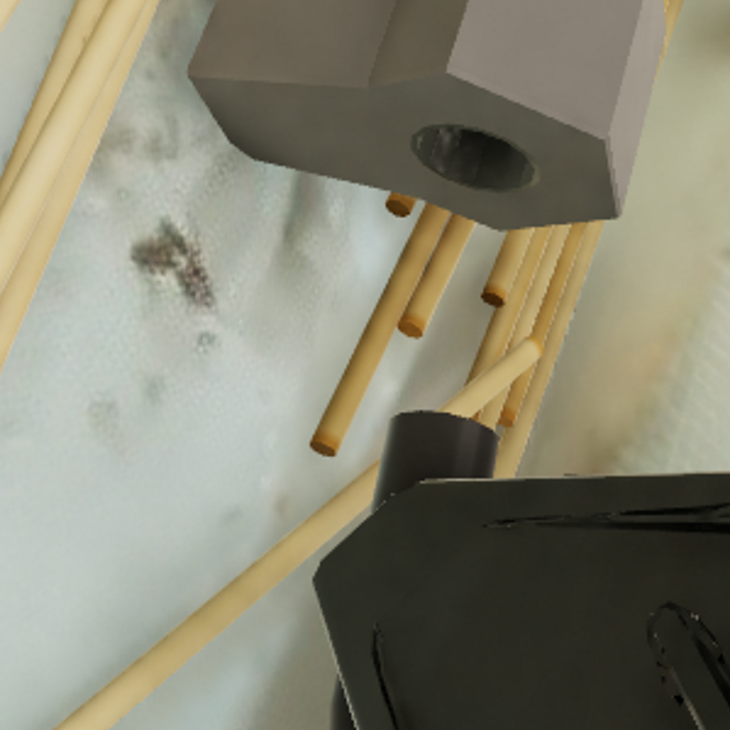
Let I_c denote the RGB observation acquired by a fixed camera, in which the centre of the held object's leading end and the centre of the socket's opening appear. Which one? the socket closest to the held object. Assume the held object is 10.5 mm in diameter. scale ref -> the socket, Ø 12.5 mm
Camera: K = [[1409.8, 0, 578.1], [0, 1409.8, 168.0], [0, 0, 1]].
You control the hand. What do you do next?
Tilt the held object's tail end 5° to the left and 5° further from the camera, pivoting on its leading end. Move the held object 5 mm to the left and 1 mm further from the camera. Then push it straight in.
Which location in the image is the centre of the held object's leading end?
(443, 433)
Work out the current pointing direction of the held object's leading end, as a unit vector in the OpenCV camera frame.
[0.12, -0.84, 0.52]
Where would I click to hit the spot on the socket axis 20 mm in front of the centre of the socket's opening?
(420, 340)
